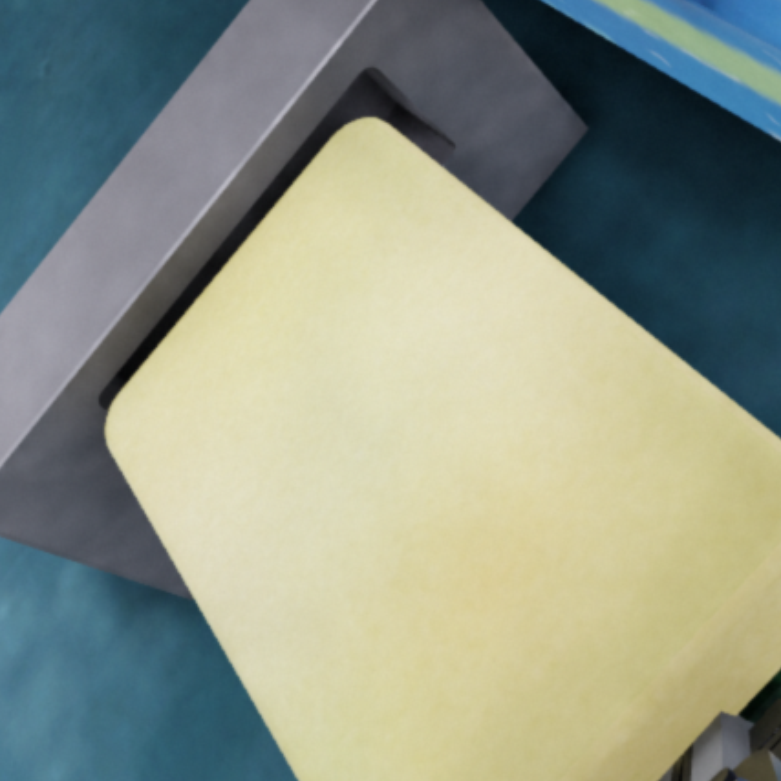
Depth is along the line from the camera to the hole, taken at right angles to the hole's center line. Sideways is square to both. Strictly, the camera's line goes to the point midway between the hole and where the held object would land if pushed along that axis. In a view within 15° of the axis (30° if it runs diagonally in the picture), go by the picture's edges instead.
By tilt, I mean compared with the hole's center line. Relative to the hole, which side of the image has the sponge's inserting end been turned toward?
Right

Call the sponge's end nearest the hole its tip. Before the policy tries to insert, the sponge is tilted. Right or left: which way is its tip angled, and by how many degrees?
Right, 2 degrees

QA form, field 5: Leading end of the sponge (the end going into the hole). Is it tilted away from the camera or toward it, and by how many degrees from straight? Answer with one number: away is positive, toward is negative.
5°

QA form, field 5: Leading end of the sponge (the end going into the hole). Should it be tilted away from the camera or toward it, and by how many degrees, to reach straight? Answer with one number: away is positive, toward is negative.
-5°

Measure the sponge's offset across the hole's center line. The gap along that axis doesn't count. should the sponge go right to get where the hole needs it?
yes
